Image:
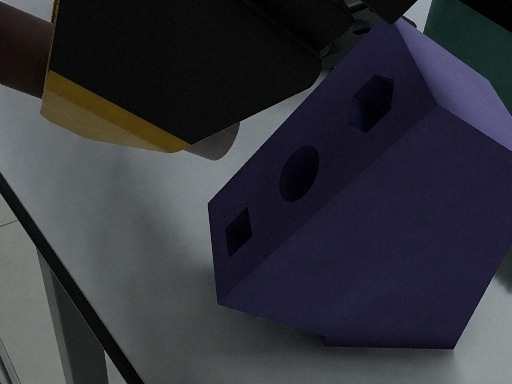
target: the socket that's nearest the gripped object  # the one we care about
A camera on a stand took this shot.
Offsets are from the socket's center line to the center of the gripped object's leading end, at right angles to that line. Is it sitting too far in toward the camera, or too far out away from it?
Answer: Too far in toward the camera
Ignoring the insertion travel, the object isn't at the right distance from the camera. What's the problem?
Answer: It's too close to the camera.
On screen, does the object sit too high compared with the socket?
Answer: Yes
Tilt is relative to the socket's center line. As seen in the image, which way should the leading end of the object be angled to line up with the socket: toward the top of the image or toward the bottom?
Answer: bottom
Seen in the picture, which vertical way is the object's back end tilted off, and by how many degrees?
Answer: Down, 4°
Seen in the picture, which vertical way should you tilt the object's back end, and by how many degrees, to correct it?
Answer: Up, 4°
